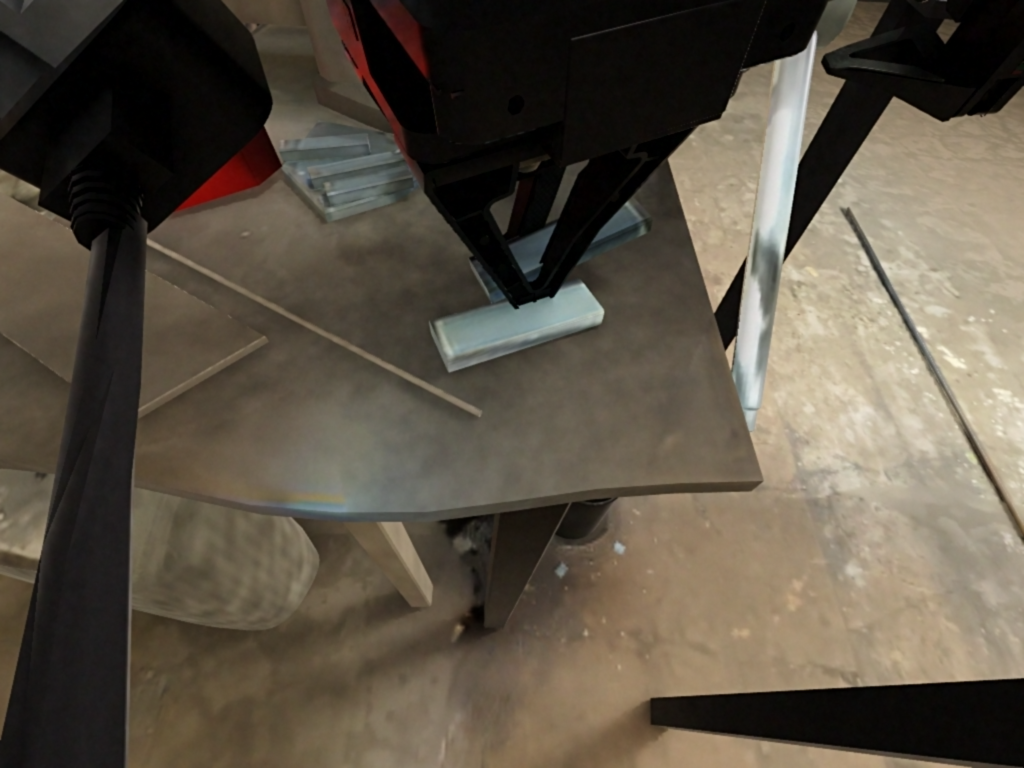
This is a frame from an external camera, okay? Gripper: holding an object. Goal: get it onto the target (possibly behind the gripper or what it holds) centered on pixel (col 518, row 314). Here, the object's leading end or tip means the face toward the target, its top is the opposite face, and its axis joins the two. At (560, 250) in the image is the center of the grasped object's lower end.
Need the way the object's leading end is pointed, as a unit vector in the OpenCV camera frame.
[0.13, 0.47, 0.88]
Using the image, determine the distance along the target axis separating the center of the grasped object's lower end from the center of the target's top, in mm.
9.8 mm
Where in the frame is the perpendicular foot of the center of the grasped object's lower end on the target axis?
(519, 293)
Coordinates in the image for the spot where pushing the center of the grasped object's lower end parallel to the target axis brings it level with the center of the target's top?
(556, 272)
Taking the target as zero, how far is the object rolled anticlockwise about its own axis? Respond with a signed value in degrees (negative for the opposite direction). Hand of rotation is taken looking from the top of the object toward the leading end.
1
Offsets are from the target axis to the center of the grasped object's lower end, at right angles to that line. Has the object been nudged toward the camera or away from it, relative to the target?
Away from it
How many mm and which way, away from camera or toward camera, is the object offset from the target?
24.4 mm away from the camera.
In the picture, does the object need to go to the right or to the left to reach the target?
It needs to go to the left.
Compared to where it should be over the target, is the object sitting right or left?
right
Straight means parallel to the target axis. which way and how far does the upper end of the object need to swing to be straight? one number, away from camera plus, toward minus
+9°
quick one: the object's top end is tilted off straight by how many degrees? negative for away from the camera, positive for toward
+9°
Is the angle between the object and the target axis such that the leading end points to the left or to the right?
Right
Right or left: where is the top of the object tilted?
left
